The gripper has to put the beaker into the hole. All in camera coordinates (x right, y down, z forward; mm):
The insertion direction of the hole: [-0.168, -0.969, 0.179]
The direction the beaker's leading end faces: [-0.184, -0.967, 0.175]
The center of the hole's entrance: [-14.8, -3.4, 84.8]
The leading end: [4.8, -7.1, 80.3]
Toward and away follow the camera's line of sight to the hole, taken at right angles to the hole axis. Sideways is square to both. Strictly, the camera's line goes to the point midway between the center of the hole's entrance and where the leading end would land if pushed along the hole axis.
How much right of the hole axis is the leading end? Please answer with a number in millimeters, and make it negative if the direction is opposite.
19.7

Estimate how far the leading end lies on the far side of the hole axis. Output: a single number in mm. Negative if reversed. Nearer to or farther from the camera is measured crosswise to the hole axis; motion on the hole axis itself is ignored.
-5.6

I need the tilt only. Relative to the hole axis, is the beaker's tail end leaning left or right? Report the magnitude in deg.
1° right

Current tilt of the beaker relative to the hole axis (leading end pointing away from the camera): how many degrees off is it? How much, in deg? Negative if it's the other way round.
0
